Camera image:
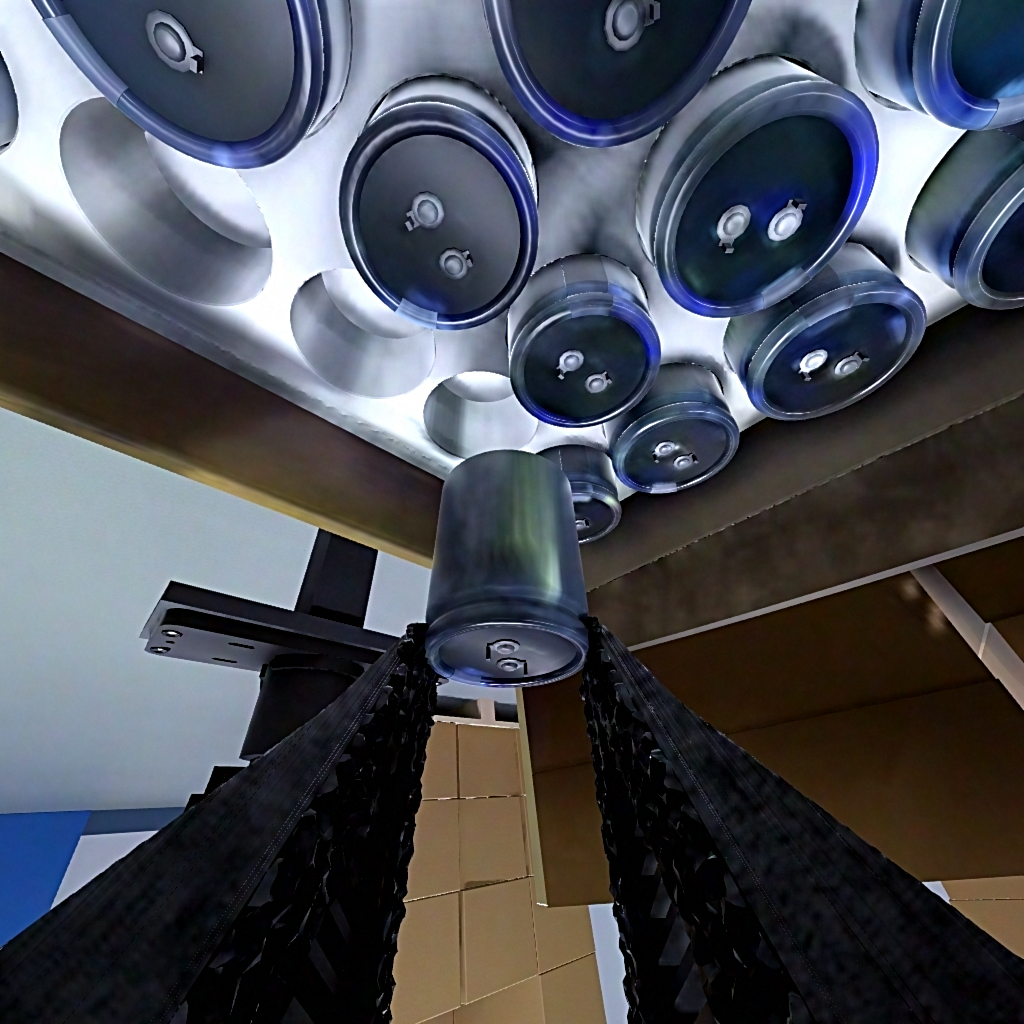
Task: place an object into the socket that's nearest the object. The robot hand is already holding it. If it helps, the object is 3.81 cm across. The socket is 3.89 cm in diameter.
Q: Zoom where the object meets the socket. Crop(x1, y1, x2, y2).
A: crop(320, 250, 760, 690)
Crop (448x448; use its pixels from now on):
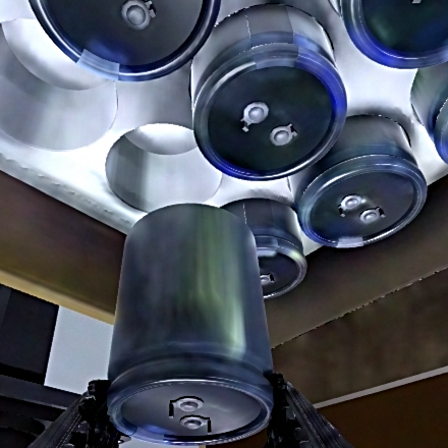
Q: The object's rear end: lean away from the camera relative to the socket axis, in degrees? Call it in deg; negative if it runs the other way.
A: -5
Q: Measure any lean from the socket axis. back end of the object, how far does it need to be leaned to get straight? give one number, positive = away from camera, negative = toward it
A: +5°
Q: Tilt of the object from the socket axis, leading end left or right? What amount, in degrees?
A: Right, 1 deg
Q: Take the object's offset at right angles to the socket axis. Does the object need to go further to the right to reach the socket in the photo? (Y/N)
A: N
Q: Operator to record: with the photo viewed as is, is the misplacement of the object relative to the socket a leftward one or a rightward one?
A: Rightward
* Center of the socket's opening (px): (163, 174)
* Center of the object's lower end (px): (190, 250)
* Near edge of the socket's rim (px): (162, 124)
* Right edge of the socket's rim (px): (222, 175)
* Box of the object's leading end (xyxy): [124, 200, 255, 289]
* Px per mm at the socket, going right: 3.0
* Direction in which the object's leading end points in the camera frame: [-0.01, -0.76, 0.65]
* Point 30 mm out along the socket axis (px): (161, 243)
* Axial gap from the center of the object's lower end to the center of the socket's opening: 32 mm
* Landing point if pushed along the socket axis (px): (189, 174)
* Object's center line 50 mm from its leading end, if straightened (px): (192, 424)
